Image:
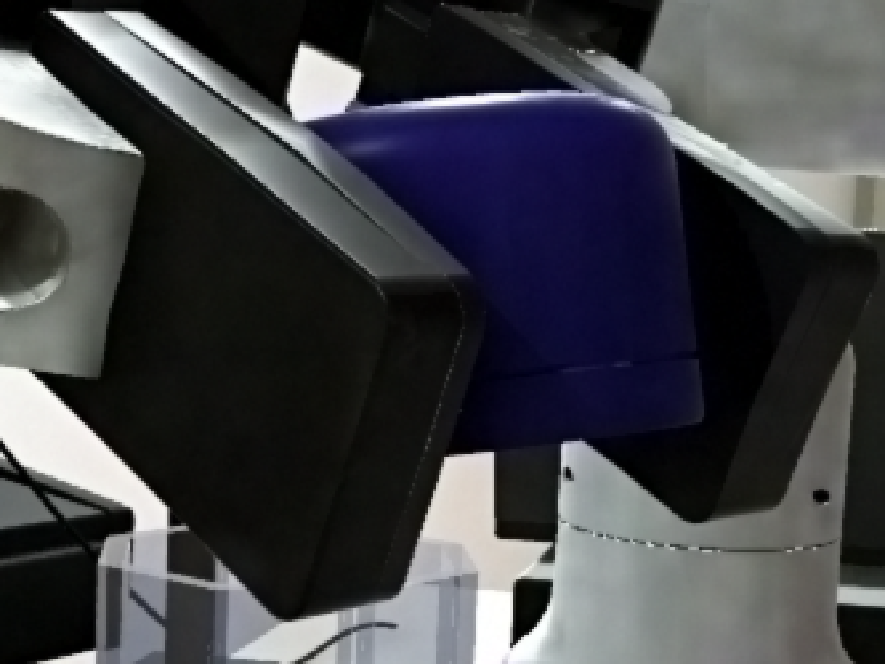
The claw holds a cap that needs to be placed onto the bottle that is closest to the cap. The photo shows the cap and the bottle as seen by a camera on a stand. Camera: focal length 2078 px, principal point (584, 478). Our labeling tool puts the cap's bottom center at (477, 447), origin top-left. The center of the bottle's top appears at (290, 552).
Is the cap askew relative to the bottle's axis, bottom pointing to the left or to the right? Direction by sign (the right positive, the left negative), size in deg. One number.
9

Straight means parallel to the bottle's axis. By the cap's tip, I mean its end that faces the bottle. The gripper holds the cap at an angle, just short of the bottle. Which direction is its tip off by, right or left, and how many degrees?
Right, 9 degrees

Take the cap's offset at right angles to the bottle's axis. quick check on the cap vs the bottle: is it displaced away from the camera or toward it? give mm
away from the camera, 5.4 mm

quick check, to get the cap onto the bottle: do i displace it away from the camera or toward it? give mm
toward the camera, 5.4 mm

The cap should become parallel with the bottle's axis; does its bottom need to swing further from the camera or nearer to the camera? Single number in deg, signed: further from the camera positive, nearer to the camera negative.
6

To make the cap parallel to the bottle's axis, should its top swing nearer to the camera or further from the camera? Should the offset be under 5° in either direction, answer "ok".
Nearer

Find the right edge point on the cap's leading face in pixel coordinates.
(702, 420)

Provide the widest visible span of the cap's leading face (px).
460

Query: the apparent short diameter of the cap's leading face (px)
11

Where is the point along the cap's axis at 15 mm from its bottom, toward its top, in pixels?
(449, 212)

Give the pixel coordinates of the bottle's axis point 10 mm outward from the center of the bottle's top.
(296, 389)

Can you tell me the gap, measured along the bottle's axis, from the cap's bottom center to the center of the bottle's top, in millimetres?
6.3

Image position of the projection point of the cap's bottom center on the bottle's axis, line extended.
(293, 450)

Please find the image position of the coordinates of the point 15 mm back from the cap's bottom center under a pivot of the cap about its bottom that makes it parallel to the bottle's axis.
(488, 210)

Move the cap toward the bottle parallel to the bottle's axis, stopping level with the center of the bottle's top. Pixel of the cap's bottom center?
(472, 544)

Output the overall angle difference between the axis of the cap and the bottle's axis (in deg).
11
